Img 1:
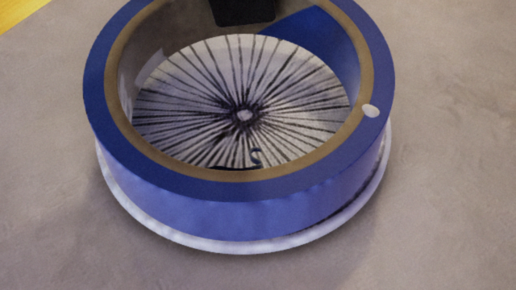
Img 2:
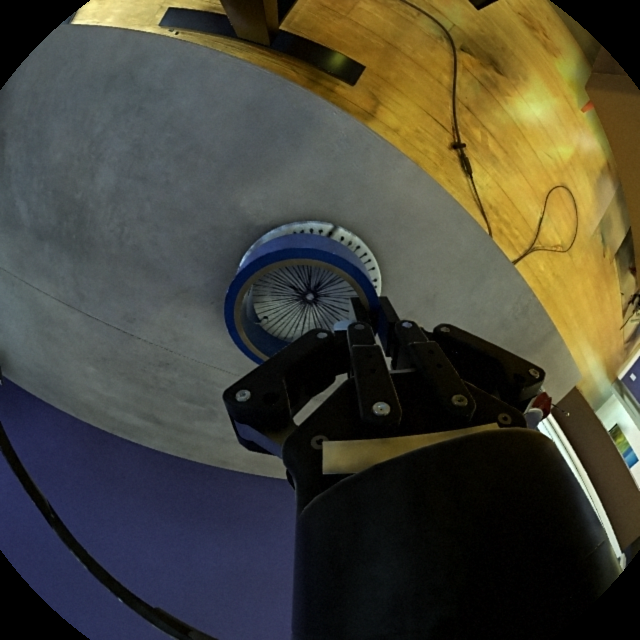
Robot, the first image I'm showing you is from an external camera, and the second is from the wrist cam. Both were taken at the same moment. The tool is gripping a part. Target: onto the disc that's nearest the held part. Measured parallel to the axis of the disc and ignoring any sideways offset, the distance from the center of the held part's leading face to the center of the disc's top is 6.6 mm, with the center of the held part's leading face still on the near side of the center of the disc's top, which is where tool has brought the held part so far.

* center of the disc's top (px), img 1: (243, 116)
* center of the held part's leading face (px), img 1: (241, 113)
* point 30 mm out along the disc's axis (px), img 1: (242, 51)
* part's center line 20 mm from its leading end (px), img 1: (239, 75)
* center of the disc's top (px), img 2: (309, 296)
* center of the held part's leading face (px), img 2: (303, 301)
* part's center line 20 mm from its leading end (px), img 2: (301, 318)
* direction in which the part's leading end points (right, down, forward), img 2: [-0.02, -0.58, 0.81]
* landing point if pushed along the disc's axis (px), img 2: (302, 296)
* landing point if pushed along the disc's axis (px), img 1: (241, 126)

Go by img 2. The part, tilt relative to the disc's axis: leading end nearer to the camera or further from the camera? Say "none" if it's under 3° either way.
none

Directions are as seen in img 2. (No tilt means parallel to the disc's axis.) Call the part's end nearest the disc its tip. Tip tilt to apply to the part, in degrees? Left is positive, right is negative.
+6°

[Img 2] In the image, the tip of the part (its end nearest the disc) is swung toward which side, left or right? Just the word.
right

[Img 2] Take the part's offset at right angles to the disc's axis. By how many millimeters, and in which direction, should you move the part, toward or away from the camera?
1 mm away from the camera

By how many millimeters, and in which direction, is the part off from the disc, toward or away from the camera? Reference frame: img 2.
1 mm toward the camera

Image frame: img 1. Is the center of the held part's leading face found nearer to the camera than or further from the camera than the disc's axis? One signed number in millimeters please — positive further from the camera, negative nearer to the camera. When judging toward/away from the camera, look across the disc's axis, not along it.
-5

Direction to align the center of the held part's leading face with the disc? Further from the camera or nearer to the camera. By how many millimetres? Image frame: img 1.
further, 5 mm
